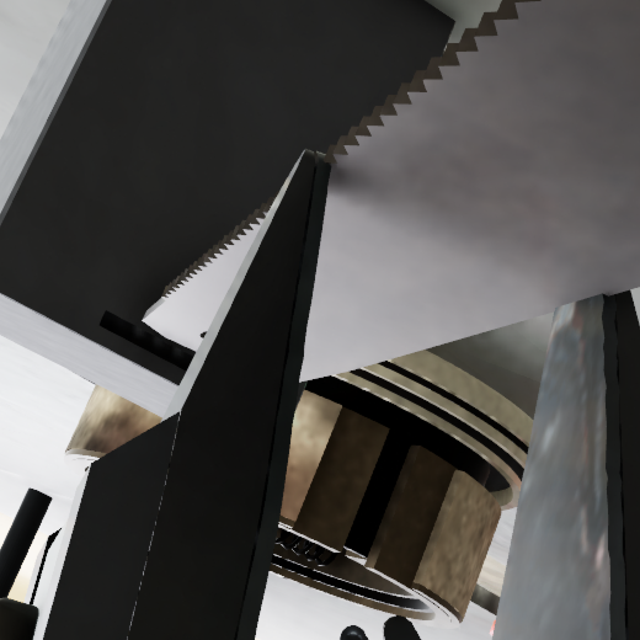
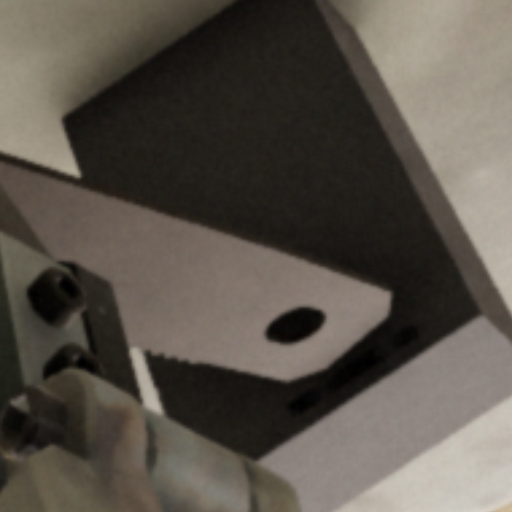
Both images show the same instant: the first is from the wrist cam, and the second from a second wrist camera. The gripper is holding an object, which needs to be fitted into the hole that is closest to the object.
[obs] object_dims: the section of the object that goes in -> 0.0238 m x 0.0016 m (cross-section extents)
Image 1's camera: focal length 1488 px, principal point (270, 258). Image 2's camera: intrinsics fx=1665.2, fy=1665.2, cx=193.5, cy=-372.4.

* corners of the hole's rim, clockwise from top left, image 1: (105, 310), (242, 382), (235, 397), (98, 325)
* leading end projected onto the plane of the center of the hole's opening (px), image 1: (196, 353)
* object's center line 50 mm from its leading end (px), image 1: (287, 312)
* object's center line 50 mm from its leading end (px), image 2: (158, 283)
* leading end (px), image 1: (208, 351)
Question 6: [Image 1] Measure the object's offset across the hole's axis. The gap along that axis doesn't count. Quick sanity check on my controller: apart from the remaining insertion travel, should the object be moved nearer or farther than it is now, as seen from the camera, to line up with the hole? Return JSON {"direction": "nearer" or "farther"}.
{"direction": "nearer"}
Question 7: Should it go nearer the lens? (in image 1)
Yes
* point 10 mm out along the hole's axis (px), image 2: (327, 350)
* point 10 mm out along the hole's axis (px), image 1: (197, 351)
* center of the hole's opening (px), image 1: (171, 354)
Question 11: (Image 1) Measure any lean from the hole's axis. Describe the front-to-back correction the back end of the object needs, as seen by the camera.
Leaning away from the camera
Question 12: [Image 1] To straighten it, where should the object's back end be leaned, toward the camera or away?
It should be leaned away from the camera.
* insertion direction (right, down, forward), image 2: [0.46, 0.60, 0.65]
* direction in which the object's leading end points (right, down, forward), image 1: [-0.23, 0.15, 0.96]
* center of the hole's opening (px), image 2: (352, 370)
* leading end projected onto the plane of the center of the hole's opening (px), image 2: (366, 347)
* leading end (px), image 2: (354, 338)
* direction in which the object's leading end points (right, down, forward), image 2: [0.61, 0.43, 0.66]
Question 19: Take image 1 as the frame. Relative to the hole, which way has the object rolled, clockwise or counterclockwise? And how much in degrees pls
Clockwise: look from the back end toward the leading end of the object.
counterclockwise, 1 degree
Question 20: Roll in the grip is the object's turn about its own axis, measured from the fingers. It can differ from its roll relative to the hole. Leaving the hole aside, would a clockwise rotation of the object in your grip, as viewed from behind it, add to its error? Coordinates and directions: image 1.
Yes
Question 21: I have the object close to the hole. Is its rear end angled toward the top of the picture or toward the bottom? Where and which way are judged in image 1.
Top
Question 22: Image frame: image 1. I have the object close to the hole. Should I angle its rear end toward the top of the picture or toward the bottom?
Bottom
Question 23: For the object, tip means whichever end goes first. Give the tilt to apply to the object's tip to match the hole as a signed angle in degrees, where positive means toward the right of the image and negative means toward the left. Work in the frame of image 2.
-10°
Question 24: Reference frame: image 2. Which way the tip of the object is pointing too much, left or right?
It points too much to the right.
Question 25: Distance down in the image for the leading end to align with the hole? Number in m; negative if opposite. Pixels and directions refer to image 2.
0.003
